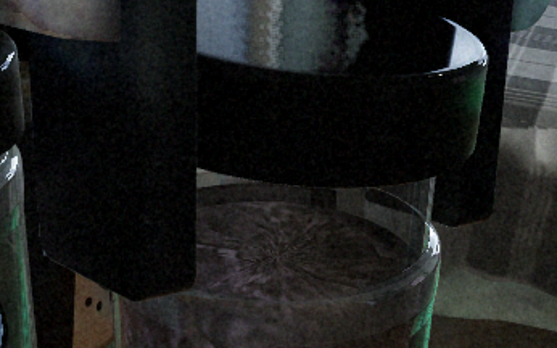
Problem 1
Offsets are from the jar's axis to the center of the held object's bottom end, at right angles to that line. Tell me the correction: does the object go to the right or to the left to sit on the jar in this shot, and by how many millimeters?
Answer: To the left, 1.9 millimeters
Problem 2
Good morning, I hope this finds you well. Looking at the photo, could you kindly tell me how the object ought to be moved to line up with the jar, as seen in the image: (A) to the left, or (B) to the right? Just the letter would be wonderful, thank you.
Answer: A
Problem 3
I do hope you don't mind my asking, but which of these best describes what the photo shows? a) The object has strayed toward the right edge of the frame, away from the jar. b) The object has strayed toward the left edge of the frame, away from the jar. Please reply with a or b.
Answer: a
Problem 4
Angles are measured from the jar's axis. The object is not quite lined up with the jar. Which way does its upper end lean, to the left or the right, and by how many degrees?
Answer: To the right, 2.0°
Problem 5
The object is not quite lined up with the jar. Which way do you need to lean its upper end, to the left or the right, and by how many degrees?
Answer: To the left, 2.0°
